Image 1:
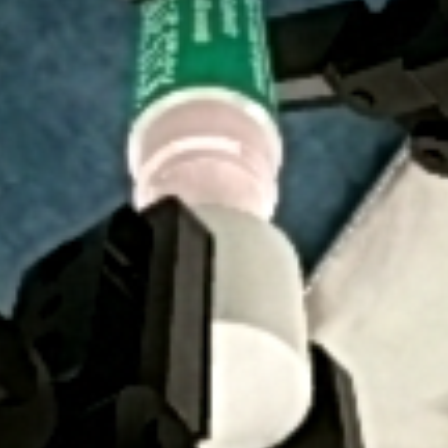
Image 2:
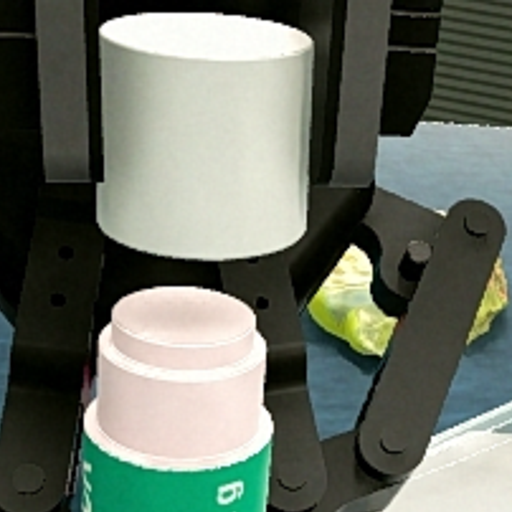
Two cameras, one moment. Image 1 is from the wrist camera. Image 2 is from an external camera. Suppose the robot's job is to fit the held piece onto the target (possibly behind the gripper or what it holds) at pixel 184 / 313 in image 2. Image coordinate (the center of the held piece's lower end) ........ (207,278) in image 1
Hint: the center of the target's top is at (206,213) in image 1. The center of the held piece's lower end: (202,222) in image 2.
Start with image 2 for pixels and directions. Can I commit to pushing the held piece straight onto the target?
No. Move the held piece 1.8 mm left. Then guide it straight on.
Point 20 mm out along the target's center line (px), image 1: (207,298)
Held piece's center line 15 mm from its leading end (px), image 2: (205,106)
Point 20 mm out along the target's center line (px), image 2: (190,168)
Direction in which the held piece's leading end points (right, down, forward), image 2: [-0.08, 0.90, 0.44]
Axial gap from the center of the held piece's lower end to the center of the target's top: 13.2 mm
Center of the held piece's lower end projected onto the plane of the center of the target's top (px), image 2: (198,317)
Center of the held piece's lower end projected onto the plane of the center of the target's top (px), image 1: (206,223)
